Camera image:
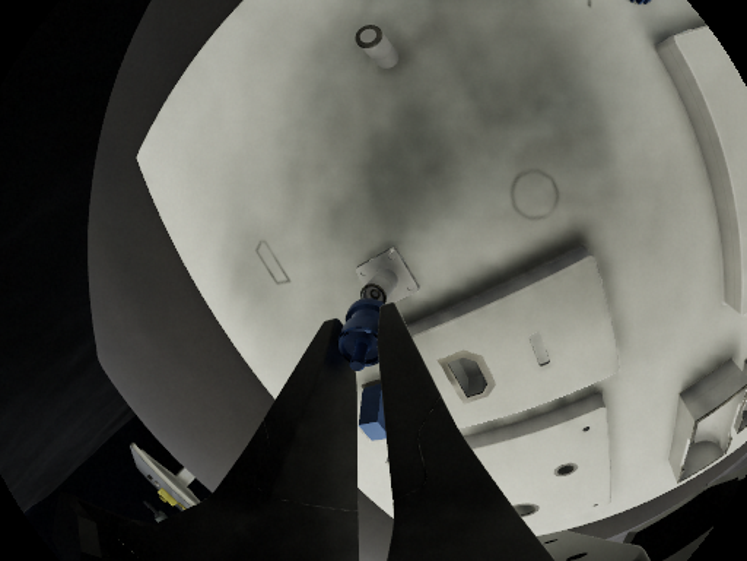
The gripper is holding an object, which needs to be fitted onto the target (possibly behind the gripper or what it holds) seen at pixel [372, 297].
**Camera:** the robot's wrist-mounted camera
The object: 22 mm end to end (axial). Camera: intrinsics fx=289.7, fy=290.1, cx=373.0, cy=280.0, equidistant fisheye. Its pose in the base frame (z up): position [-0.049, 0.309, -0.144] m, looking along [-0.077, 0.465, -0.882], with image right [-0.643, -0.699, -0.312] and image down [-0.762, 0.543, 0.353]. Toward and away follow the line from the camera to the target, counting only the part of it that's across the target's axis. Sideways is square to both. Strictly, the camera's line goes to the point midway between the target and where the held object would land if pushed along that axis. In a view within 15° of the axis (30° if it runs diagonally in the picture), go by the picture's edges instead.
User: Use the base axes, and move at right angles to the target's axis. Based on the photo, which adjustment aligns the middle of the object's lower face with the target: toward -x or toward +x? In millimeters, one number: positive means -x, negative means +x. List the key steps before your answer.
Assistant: Move to the right ≈ -3.2 mm, along [-0.96, -0.27, 0.00]
Move further from the camera ≈ -5.1 mm, along [-0.27, 0.96, 0.00]
x: -3.2 × -0.96 + -5.1 × -0.27 = 4.4 mm
=> -4.4
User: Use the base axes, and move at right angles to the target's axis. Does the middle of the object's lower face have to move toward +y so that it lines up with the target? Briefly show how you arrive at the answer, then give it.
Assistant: Move to the right ≈ -3.2 mm, along [-0.96, -0.27, 0.00]
Move further from the camera ≈ -5.1 mm, along [-0.27, 0.96, 0.00]
y: -3.2 × -0.27 + -5.1 × 0.96 = -4.0 mm
=> no
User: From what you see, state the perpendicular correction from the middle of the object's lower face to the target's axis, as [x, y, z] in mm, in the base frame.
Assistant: [4.5, -4.0, 0.0]
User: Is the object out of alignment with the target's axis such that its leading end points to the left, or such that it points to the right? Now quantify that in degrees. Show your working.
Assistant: Leading end at [370, 318]
20 mm back along its center line: [358, 360]
If it were straight, that would be at [344, 355]
The difference has a component of 13.9 px to the right
At about 4.02 px/mm, that's 13.9 / 4.02 = 3.5 mm
Its tail end leans asin(3.5 / 20) = 10° that way, so its leading end points to the left
=> left, 10°
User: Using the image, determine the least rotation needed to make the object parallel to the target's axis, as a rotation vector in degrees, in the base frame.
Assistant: [-6, 9, 0]
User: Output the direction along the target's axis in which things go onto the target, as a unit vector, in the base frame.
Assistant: [0.00, 0.00, -1.00]
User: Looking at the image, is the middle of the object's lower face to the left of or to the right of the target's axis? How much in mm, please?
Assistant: right, 3.2 mm
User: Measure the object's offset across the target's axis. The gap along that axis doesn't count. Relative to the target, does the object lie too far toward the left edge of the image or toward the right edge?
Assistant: It lies too far toward the right edge.
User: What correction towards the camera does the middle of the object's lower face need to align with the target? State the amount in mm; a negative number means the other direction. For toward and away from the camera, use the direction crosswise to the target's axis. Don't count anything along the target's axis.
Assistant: 5.1
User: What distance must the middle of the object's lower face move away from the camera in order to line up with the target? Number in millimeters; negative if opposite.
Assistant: -5.1
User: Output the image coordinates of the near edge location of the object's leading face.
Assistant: [382, 301]
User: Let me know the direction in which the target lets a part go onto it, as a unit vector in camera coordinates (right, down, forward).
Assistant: [0.31, -0.35, 0.88]
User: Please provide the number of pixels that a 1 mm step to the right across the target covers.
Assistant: 3.3
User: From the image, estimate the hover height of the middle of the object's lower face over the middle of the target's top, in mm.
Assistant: 2.6 mm
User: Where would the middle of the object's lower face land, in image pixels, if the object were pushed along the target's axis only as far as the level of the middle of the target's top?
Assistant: [373, 314]
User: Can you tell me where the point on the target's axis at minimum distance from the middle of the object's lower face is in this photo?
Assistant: [370, 300]
